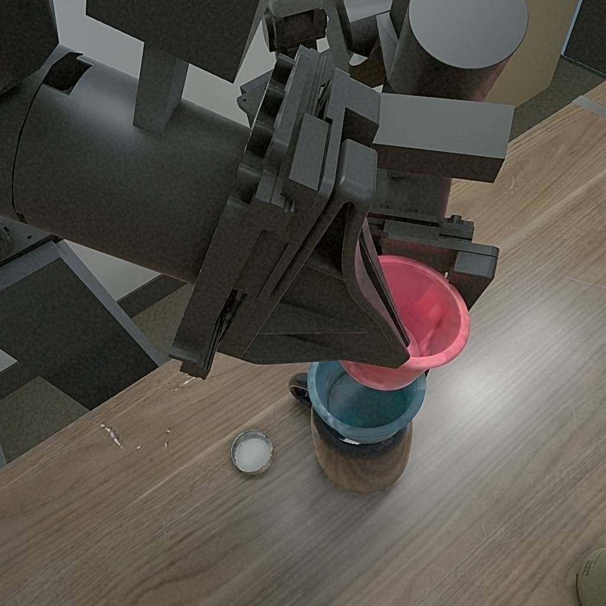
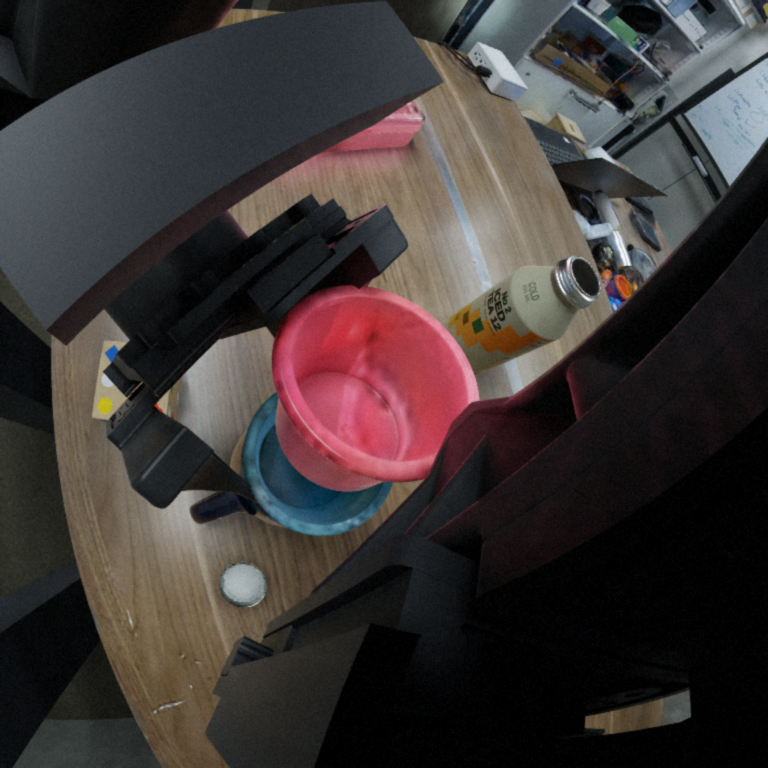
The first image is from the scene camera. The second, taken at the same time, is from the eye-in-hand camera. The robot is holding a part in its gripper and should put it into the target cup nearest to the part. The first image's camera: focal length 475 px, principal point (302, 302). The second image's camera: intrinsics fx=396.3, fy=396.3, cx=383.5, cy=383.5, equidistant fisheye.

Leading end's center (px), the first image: (378, 350)
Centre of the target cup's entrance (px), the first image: (365, 378)
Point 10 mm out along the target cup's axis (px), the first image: (365, 372)
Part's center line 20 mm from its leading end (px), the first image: (389, 332)
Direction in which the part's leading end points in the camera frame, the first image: [-0.17, 0.58, 0.80]
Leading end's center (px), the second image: (339, 428)
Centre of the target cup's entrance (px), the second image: (323, 456)
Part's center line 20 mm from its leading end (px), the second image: (357, 406)
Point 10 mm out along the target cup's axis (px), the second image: (329, 455)
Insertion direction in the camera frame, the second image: [-0.38, 0.23, 0.90]
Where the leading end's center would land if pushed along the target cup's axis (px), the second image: (321, 436)
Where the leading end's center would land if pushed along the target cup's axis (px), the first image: (378, 371)
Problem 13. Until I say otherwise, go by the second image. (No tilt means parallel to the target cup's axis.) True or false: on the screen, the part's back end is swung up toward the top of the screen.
True
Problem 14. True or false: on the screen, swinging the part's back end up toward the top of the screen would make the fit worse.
True
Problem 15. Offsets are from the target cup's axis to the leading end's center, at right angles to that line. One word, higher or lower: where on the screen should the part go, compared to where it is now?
lower
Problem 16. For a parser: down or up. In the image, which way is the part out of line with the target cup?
up
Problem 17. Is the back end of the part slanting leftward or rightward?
It slants rightward.
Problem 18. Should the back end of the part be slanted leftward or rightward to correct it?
It should be slanted leftward.
